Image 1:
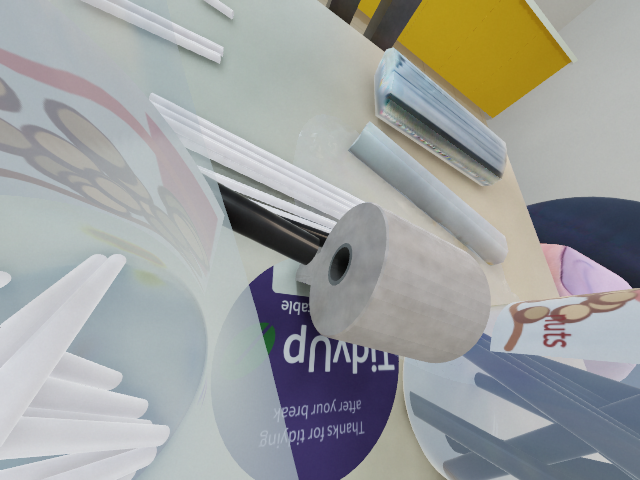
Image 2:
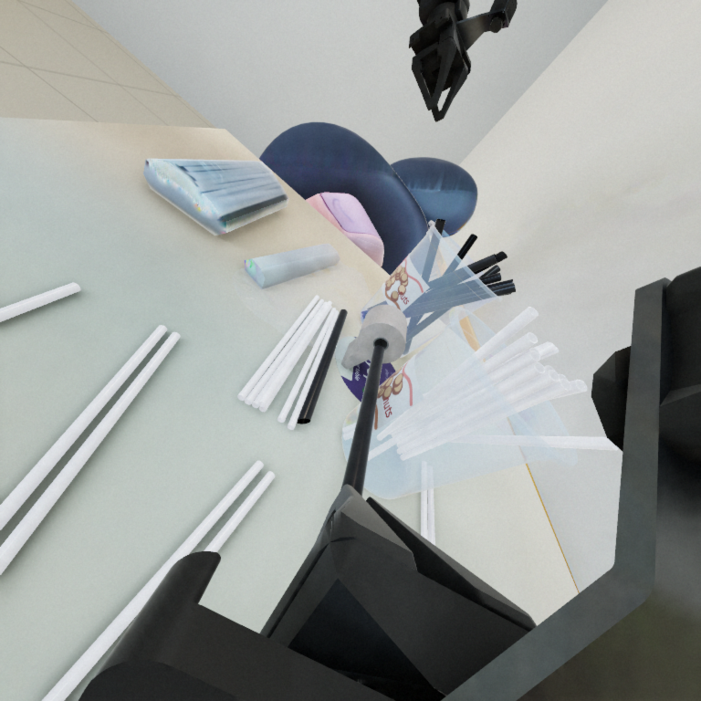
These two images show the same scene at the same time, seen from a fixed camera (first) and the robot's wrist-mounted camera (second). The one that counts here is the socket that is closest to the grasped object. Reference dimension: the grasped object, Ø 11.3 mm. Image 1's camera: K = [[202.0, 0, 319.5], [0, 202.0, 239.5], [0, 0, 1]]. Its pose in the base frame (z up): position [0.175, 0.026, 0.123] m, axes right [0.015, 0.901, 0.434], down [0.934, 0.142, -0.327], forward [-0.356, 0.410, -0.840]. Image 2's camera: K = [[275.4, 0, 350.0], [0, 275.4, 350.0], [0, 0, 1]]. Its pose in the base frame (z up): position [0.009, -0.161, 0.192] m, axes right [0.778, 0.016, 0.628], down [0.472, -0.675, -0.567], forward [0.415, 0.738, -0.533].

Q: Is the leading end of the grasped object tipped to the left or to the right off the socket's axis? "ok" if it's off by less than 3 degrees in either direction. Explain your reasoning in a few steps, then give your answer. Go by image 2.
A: Leading end at [378, 350]
50 mm back along its center line: [374, 374]
If it were straight, that would be at [372, 379]
The difference has a component of 0.8 px to the right
At about 1.12 px/mm, that's 0.8 / 1.12 = 0.7 mm
Its rear end leans asin(0.7 / 50) = 1° that way, so its leading end points to the left
Answer: ok

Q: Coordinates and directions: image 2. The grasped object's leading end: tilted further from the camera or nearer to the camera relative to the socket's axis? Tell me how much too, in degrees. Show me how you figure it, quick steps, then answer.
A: If it were straight, the grasped object would be seen about 33° from end-on
It's seen about 26° from end-on
Its rear end leans 33 - 26 = 7° nearer to the camera, so its leading end points further from the camera
Answer: further, 7 degrees
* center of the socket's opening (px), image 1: [339, 263]
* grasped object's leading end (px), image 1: [310, 251]
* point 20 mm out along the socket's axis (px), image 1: [292, 245]
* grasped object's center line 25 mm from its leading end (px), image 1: [247, 218]
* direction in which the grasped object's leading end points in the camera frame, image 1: [0.81, 0.45, 0.38]
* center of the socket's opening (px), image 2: [380, 344]
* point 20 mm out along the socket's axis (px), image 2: [378, 354]
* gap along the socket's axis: 12.6 mm
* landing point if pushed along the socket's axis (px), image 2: [380, 344]
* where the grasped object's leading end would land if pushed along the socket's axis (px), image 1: [339, 262]

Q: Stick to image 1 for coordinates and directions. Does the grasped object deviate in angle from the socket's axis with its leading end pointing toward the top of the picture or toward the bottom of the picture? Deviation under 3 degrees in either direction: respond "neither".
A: down

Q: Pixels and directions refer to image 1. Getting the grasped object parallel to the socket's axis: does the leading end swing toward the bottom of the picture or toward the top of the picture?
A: up
